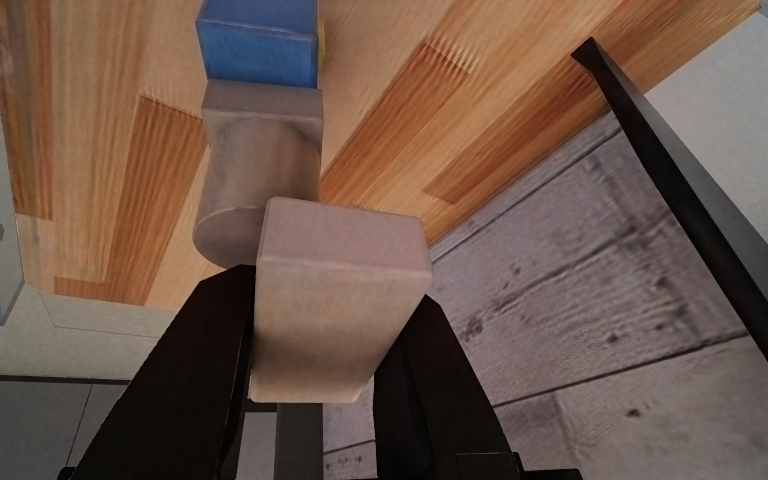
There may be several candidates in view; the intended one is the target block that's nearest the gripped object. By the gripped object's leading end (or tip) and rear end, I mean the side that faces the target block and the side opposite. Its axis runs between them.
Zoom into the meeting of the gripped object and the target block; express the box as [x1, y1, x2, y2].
[60, 50, 450, 440]
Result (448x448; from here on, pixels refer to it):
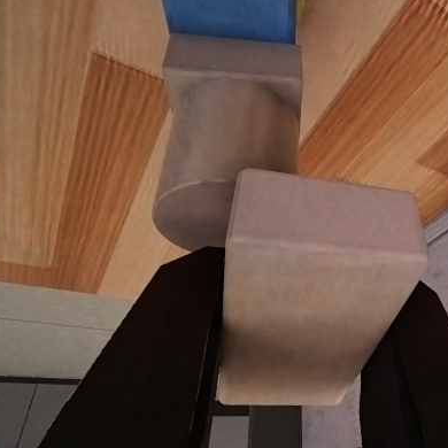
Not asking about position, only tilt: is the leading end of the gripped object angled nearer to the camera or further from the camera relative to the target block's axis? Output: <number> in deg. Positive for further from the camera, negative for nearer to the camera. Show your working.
If it were straight, the gripped object would be seen about 64° from end-on
It's seen about 57° from end-on
Its rear end leans 64 - 57 = 7° nearer to the camera, so its leading end points further from the camera
Final answer: 7
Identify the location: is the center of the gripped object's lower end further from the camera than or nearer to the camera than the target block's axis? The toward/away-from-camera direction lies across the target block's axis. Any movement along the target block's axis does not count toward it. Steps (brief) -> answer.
Leading end at (303, 281), target block at (229, 225)
Gap along the axis ≈ 10.7 mm
Pushed straight on, it lands at (302, 237)
Its miss has a component of 9.9 px further from the camera
Scale that way ≈ 2.49 px/mm
Offset = 9.9 / 2.49 = 4.0 mm
Final answer: Further
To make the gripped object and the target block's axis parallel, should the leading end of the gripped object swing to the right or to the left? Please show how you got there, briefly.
Leading end at (303, 281)
10 mm back along its center line: (302, 324)
If it were straight, that would be at (304, 326)
The difference has a component of 2.5 px to the left
At about 5.14 px/mm, that's 2.5 / 5.14 = 0.5 mm
Its rear end leans asin(0.5 / 10) = 3° that way, so its leading end points to the right
Final answer: Left
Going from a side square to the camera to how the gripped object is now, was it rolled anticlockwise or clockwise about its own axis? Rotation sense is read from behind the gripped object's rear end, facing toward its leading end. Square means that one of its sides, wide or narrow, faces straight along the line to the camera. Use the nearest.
Clockwise
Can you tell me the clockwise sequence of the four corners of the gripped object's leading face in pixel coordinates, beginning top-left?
(239, 161), (418, 188), (338, 347), (227, 342)
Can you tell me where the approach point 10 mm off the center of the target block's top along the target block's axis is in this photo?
(225, 268)
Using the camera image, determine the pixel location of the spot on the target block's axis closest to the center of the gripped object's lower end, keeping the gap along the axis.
(224, 271)
